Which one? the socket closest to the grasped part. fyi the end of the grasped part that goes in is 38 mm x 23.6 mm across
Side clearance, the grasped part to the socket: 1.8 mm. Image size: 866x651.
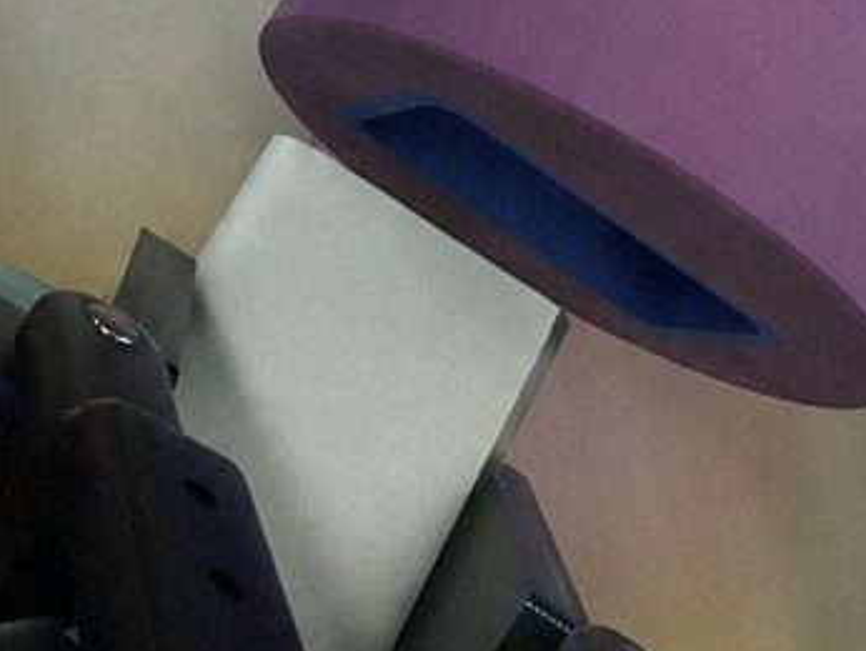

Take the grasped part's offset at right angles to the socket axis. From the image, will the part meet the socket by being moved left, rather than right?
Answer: No
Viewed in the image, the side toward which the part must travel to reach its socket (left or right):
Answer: Right
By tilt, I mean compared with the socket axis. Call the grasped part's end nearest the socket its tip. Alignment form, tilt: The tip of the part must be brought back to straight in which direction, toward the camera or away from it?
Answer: The tip must be brought back 2.9° toward the camera.
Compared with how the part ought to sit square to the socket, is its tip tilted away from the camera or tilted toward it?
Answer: Away from the camera
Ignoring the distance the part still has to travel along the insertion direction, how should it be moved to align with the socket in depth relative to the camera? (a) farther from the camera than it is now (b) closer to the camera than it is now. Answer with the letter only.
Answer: b
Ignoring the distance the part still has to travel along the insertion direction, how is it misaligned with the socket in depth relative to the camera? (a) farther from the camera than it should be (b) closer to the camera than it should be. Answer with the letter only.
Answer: a
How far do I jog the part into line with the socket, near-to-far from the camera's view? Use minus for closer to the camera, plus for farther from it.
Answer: -13 mm
